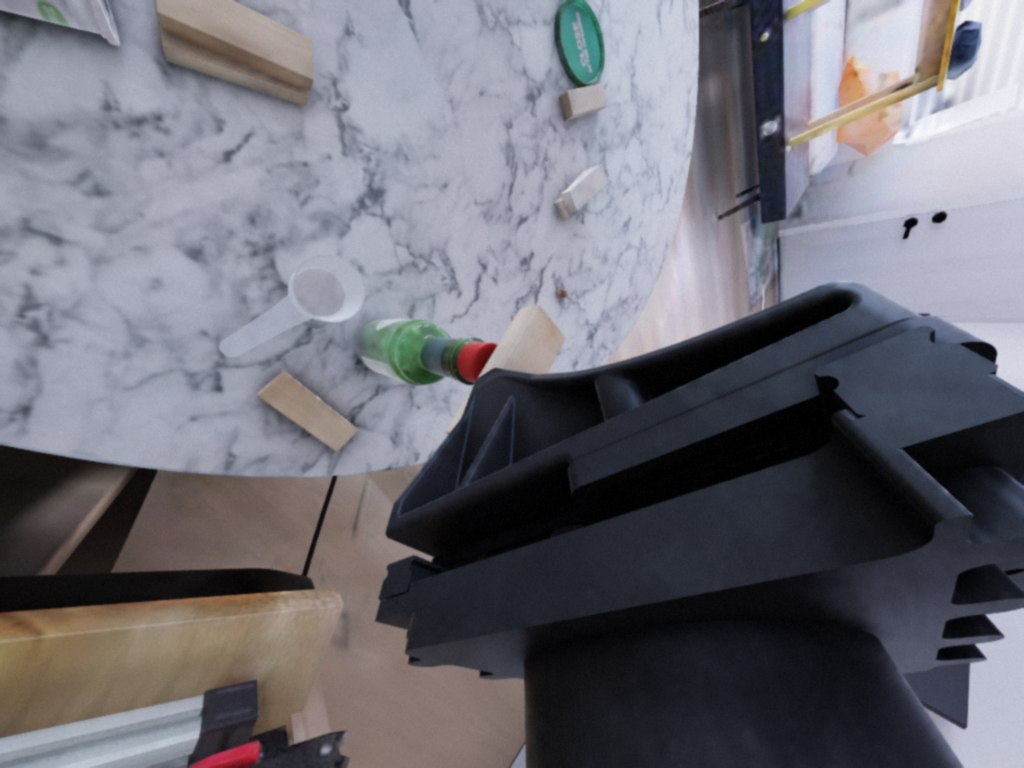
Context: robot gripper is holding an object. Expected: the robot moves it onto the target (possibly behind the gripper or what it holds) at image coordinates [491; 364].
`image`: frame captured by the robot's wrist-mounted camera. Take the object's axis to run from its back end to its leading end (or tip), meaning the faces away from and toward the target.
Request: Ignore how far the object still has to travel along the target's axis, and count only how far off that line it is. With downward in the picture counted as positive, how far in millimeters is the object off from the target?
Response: +6.8 mm

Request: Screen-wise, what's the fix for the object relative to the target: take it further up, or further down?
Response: Take it further up on the screen.

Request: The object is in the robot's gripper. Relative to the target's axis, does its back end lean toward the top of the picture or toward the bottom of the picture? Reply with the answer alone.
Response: up
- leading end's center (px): (501, 380)
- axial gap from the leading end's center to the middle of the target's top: 11.9 mm
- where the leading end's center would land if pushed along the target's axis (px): (488, 377)
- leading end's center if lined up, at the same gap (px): (504, 367)
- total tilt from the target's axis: 9 degrees
